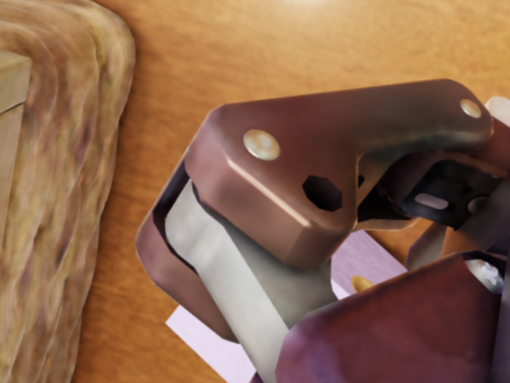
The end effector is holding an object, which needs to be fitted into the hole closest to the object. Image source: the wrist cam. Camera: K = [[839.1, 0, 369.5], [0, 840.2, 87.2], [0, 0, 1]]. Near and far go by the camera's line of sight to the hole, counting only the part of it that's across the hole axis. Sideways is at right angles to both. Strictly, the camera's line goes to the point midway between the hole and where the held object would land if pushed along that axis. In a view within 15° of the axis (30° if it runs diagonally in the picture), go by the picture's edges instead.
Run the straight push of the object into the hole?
Not yet. Tilt the object's back end 15° away from the camera, pivoting on its leading end. Shift the object 5 mm left and 5 mm away from the camera. Then guide it straight in.
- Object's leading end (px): (413, 267)
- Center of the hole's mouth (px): (366, 290)
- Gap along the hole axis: 17 mm
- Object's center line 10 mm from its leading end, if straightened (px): (436, 241)
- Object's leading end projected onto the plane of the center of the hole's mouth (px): (375, 309)
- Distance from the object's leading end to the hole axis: 7 mm
